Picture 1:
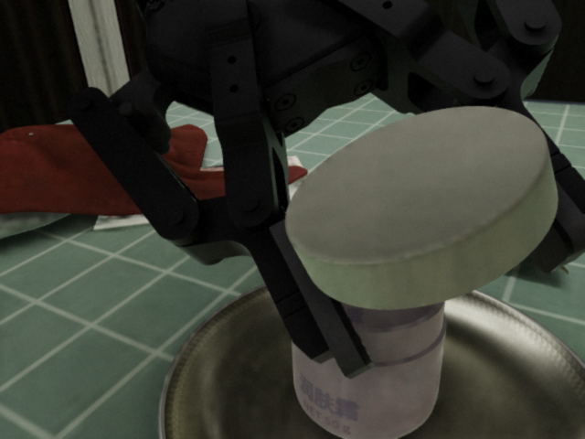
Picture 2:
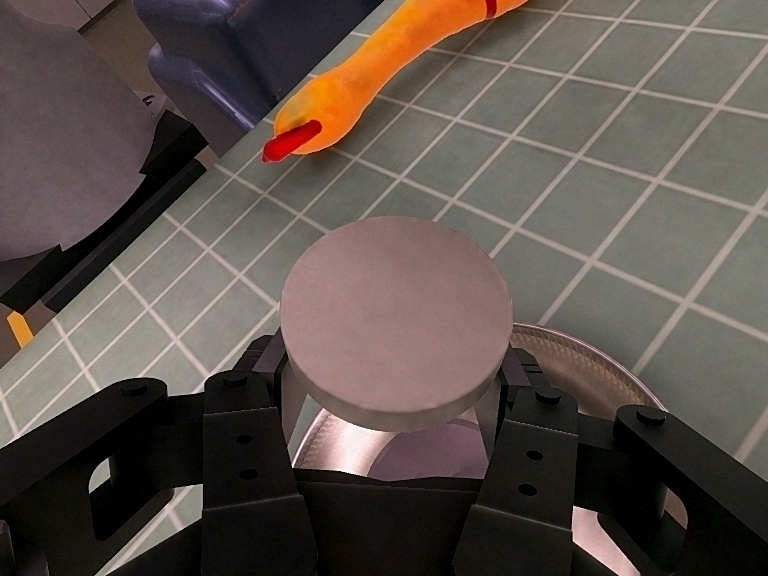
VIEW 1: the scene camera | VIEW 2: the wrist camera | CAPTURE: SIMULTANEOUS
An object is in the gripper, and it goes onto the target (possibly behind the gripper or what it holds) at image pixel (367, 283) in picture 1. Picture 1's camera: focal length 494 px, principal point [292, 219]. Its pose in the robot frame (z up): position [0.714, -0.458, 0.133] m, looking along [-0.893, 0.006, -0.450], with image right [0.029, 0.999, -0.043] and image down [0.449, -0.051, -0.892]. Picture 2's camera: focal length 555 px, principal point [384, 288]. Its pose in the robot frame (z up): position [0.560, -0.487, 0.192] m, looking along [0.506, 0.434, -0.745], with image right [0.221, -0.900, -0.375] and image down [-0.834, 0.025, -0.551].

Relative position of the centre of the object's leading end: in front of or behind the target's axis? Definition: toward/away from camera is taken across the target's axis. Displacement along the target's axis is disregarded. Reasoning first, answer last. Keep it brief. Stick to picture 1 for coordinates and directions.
Picture 1: leading end at [418, 217], target at [367, 283]
Picture 2: leading end at [395, 327], target at [438, 500]
Let g be the gap along the axis, d the offset away from picture 1's camera, and s the offset to the right in picture 1
s ≈ 11.6 mm
In picture 1 it looks 14.4 mm out along the axis: 0.83 g + 0.56 d - 0.03 s = 14.4
In picture 2 it looks -23.8 mm across the axis (down is positive): 0.95 d + 0.3 s = -23.8
Solving: g = 37.1 mm, d = -28.7 mm
Answer: In front

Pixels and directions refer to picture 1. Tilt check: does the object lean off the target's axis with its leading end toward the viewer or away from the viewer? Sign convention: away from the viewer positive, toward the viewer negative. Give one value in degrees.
9

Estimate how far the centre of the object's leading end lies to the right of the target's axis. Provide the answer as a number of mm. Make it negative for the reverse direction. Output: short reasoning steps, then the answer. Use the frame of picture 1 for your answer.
Leading end at [418, 217], target at [367, 283]
Gap along the axis ≈ 37.1 mm
Pushed straight on, it lands at [408, 352]
Its miss has a component of 43.3 px to the right
Scale that way ≈ 3.73 px/mm
Offset = 43.3 / 3.73 = 11.6 mm
Answer: 11.6

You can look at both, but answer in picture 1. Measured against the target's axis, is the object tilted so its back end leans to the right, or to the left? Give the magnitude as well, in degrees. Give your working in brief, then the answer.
Leading end at [418, 217]
10 mm back along its center line: [404, 179]
If it were straight, that would be at [422, 173]
The difference has a component of 18.2 px to the left
At about 5.06 px/mm, that's 18.2 / 5.06 = 3.6 mm
Its back end leans asin(3.6 / 10) = 21° that way, so its leading end points to the right
Answer: 21° left
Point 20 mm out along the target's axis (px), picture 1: [369, 224]
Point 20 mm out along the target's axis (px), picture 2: [412, 477]
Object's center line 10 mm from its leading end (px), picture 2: [396, 305]
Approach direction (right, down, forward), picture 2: [0.38, 0.55, 0.75]
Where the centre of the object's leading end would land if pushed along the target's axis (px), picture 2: [440, 390]

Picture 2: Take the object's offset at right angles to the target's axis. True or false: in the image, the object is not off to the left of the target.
True

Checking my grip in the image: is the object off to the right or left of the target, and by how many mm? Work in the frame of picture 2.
Right, 2.5 mm
